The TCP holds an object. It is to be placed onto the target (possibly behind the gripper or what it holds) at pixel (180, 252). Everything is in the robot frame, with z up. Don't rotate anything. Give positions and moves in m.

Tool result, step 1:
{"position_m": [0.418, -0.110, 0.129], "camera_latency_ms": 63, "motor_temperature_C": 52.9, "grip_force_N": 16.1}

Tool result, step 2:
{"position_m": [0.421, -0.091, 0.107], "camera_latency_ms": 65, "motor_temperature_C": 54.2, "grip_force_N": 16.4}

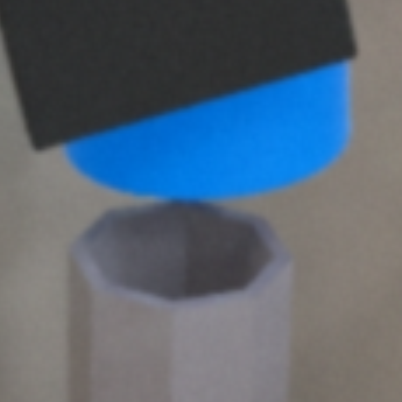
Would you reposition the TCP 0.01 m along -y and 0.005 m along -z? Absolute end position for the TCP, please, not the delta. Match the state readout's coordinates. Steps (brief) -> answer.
Now at [0.421, -0.091, 0.107]
Move by [0.000, -0.010, -0.005]
x: 0.421 + 0.000 = 0.421
y: -0.091 - 0.010 = -0.101
z: 0.107 - 0.005 = 0.102
Answer: [0.421, -0.101, 0.102]
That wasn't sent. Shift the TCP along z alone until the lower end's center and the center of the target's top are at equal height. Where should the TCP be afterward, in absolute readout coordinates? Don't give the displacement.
[0.421, -0.091, 0.097]
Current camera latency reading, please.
65 ms
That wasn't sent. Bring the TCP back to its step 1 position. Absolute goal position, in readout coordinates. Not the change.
[0.418, -0.110, 0.129]
